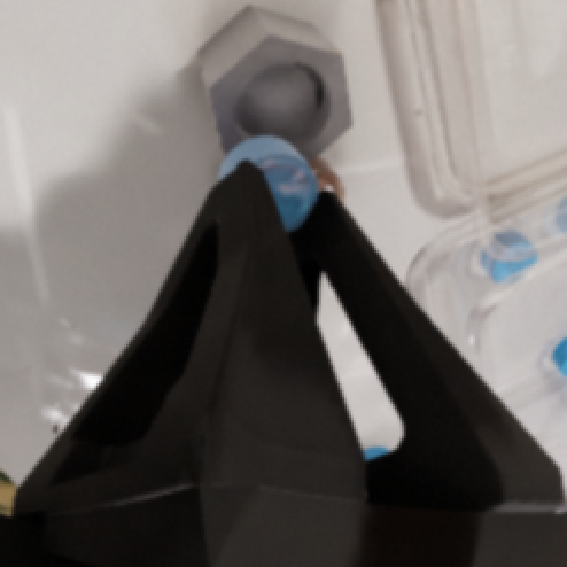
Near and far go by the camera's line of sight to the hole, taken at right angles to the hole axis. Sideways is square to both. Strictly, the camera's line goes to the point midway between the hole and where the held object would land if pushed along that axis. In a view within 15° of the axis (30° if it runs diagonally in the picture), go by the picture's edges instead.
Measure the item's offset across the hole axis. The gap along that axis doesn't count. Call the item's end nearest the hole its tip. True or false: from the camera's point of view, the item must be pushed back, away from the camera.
False

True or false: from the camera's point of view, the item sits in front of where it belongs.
False

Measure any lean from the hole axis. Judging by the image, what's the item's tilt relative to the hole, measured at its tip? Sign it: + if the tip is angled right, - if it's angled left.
-5°

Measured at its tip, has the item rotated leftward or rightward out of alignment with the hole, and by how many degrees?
Leftward, 5°

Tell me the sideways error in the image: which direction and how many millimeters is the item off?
Left, 11 mm

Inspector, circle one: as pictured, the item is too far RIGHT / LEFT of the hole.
Left

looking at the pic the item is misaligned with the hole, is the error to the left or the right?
to the left
